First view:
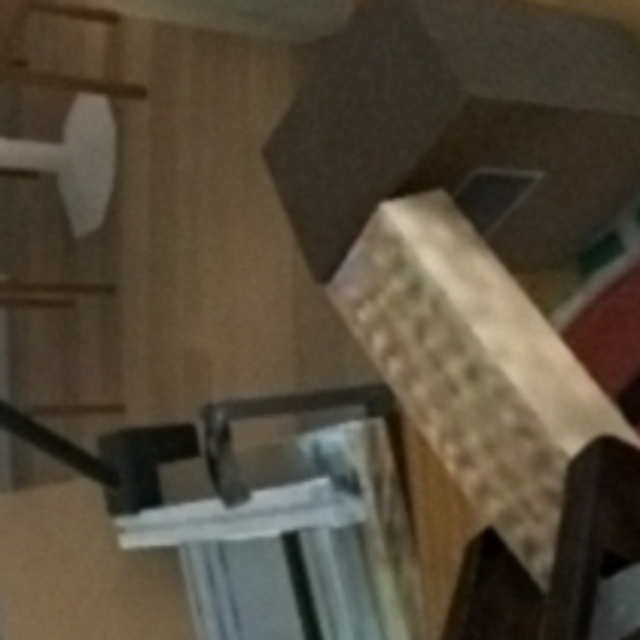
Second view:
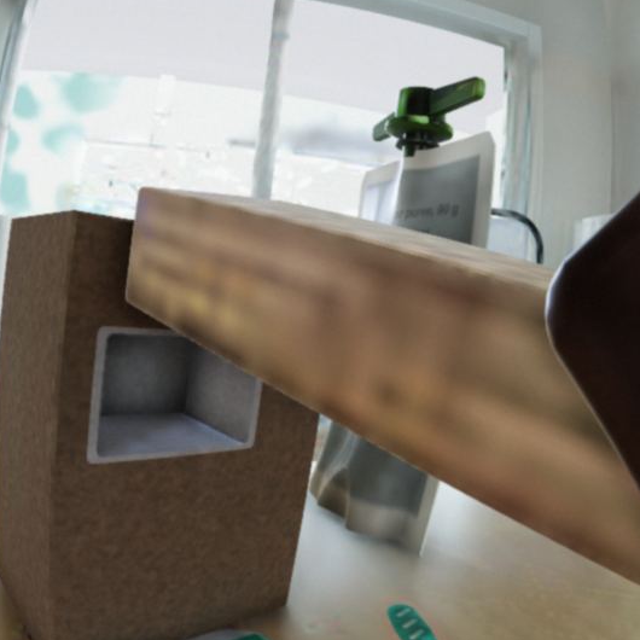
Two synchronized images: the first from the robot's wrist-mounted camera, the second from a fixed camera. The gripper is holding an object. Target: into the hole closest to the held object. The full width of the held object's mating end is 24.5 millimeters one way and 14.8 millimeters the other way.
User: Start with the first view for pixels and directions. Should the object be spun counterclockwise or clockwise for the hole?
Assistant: Clockwise
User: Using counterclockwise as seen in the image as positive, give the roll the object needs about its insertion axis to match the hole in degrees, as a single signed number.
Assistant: -6.4
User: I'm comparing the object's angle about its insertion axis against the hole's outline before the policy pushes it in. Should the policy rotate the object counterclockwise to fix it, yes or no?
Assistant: No.
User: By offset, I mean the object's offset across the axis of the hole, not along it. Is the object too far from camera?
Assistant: No
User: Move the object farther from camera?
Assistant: Yes
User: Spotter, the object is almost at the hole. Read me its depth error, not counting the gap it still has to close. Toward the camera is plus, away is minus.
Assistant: +15.3 mm
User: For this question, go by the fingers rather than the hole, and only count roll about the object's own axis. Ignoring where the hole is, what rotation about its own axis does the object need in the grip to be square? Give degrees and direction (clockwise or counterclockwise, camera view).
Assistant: 5.3° clockwise
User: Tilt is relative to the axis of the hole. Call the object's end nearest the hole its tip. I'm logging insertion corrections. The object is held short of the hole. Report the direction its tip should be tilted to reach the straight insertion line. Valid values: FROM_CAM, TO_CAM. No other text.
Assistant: FROM_CAM
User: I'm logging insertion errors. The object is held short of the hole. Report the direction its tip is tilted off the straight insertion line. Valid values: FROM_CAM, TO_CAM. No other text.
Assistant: TO_CAM
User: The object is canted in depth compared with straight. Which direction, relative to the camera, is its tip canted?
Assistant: Toward the camera
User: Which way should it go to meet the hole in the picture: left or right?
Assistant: Right
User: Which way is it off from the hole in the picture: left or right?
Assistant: Left
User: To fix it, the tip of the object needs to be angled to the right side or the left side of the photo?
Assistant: It needs to be angled to the right side.
